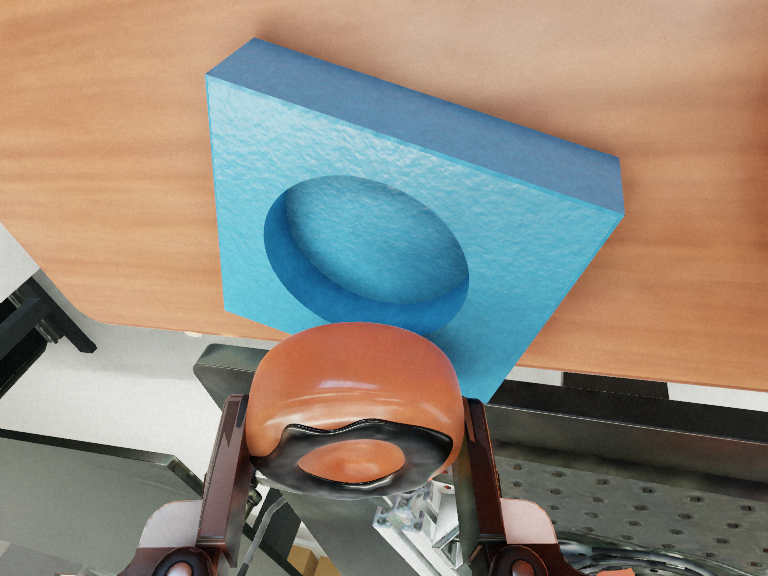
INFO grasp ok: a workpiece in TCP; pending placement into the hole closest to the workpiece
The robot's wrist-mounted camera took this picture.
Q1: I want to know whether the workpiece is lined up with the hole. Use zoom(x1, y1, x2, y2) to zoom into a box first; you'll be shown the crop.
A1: zoom(110, 90, 570, 550)
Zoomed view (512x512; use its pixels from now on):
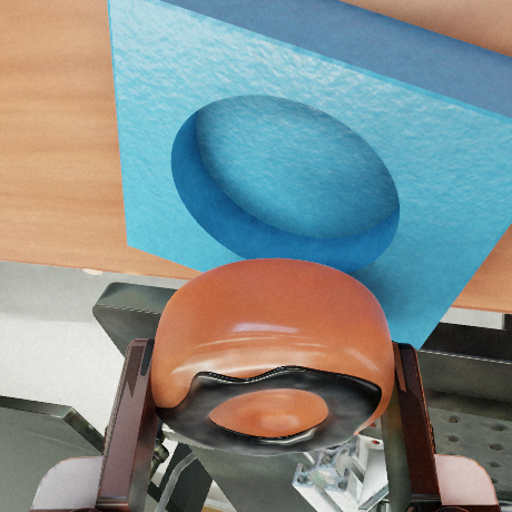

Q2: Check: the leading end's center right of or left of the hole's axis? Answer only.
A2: right

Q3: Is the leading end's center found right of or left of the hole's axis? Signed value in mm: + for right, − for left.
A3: 11.1

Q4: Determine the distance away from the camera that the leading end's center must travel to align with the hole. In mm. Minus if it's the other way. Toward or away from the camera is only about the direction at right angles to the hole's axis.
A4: -25.4

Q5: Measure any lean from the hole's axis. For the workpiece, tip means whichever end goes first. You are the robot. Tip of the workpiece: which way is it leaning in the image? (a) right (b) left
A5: b
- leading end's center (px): [274, 324]
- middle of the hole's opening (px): [281, 198]
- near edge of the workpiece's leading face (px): [303, 255]
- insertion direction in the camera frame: [0.27, -0.69, 0.67]
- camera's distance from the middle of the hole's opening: 14.1 cm
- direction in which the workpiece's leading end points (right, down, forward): [-0.03, -0.72, 0.70]
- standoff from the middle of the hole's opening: 19.8 mm
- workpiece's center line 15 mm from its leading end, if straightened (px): [255, 372]
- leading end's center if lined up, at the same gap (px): [255, 254]
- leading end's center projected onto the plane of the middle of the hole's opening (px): [295, 269]
